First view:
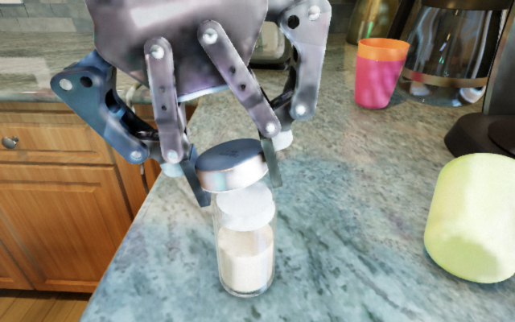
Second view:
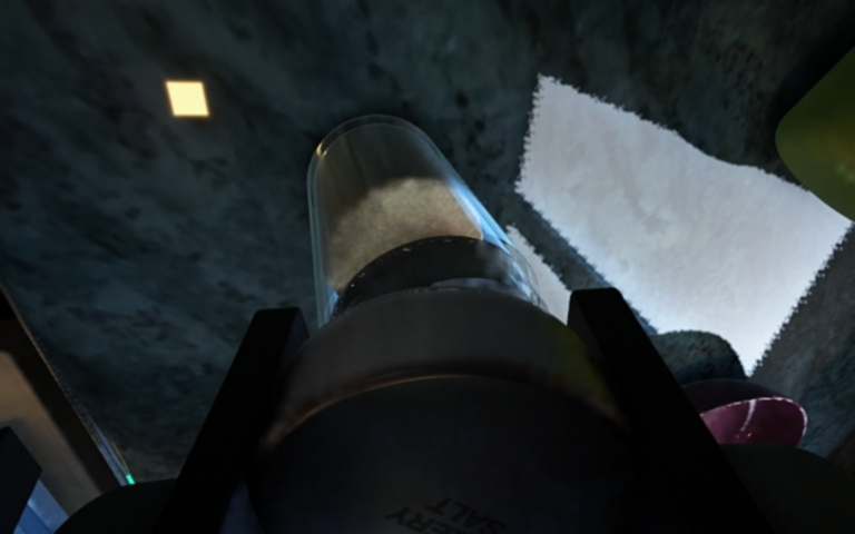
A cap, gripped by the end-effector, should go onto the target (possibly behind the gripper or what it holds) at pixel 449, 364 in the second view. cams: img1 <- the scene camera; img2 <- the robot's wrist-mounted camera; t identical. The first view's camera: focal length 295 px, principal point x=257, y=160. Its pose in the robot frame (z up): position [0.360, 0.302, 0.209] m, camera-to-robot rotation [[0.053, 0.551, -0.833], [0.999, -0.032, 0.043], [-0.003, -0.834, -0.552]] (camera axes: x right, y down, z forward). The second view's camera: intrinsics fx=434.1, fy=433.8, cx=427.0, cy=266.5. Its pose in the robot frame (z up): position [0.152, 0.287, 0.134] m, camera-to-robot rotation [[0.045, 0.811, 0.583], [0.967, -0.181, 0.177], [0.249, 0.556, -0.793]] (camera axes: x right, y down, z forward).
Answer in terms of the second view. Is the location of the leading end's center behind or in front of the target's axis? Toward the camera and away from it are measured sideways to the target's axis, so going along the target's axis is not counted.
in front

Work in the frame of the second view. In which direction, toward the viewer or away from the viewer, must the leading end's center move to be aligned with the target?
away

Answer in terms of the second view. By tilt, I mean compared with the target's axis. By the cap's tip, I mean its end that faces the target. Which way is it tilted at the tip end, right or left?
right

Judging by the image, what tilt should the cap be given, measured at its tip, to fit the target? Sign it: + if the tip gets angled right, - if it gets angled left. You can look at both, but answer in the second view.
-11°

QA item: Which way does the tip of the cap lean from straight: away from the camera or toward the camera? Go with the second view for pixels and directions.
The tip leans 11° away from the camera.

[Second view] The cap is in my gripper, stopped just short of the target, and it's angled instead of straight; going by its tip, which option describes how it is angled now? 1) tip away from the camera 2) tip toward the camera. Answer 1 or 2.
1
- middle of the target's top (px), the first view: x=244, y=195
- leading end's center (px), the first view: x=234, y=173
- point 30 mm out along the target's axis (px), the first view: x=242, y=157
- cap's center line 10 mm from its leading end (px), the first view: x=230, y=159
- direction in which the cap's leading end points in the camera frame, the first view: [0.23, 0.87, 0.43]
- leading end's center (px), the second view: x=439, y=421
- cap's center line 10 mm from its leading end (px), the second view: x=443, y=484
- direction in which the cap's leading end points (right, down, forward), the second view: [-0.02, -0.47, 0.88]
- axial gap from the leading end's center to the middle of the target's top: 14.4 mm
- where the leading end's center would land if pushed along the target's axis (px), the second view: x=416, y=349
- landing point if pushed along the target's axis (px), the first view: x=235, y=190

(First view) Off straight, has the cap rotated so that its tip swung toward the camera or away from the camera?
Toward the camera
